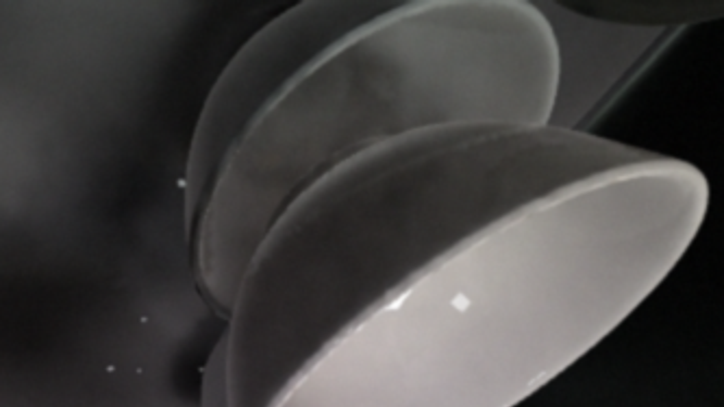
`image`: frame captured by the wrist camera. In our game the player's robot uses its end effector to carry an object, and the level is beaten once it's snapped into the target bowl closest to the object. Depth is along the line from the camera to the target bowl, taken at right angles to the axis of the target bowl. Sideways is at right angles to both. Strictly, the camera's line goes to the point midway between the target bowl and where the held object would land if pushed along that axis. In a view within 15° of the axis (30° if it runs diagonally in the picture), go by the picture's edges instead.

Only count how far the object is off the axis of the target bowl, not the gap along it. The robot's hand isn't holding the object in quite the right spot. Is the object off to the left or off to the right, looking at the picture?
It's off to the left.
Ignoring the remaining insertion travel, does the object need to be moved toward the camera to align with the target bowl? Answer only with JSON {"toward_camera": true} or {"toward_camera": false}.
{"toward_camera": false}
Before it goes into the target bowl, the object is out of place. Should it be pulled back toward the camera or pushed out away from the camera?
Pushed out
